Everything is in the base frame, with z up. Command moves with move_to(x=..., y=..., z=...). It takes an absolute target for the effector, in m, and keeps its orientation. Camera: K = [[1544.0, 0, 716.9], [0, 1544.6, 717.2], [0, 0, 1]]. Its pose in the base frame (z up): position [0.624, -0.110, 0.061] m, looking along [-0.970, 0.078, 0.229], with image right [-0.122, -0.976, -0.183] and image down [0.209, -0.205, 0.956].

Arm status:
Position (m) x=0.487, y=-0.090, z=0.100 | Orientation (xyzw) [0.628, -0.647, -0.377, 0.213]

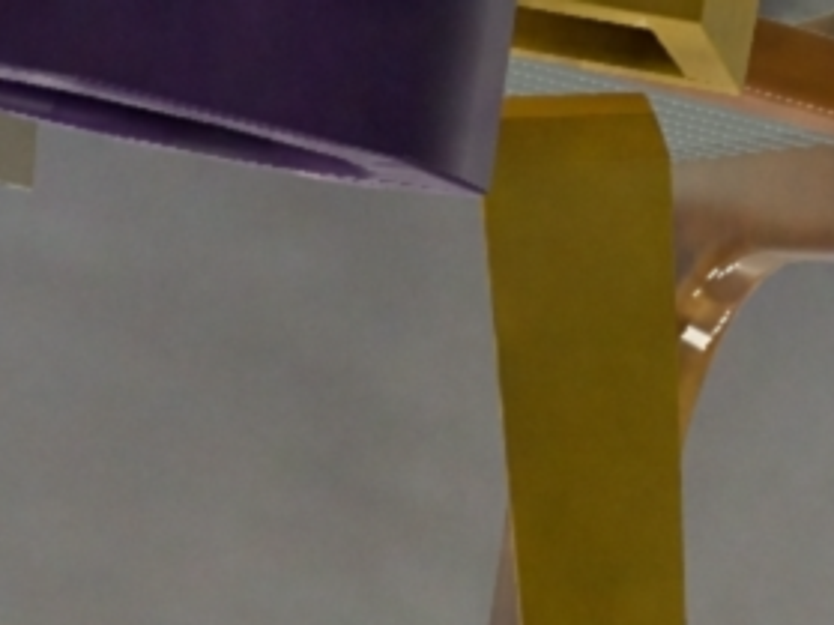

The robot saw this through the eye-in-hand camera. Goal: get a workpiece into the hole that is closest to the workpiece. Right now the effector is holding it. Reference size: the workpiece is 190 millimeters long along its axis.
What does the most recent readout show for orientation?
[0.628, -0.647, -0.377, 0.213]
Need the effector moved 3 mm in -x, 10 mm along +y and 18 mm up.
move_to(x=0.484, y=-0.080, z=0.118)
